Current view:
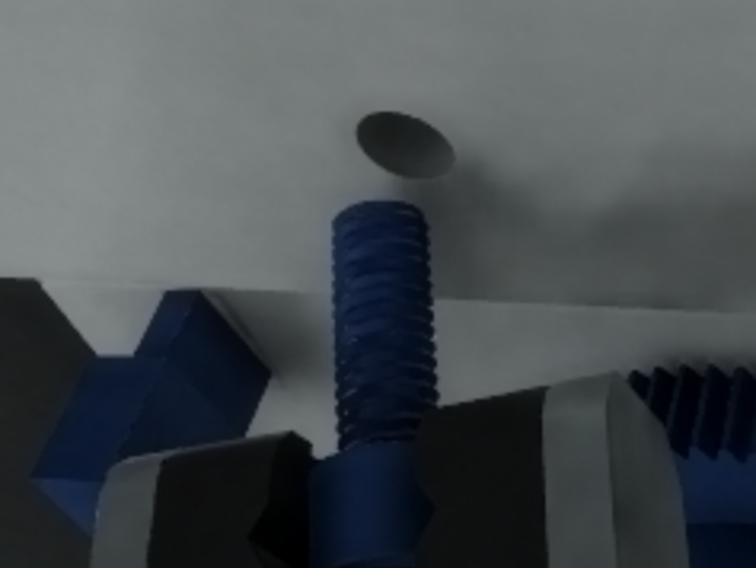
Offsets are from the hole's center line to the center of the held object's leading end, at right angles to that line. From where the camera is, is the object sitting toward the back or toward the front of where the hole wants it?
back
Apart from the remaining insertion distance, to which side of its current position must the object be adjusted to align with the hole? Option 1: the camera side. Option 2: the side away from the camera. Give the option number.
1
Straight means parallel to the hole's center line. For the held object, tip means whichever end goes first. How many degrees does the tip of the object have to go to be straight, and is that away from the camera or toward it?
3°, away from the camera
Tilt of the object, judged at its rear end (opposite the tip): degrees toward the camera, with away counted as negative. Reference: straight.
-3°
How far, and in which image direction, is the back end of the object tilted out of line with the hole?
23° to the right
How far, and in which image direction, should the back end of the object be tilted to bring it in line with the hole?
23° to the left
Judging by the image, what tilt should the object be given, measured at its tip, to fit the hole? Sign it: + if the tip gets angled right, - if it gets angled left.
23°
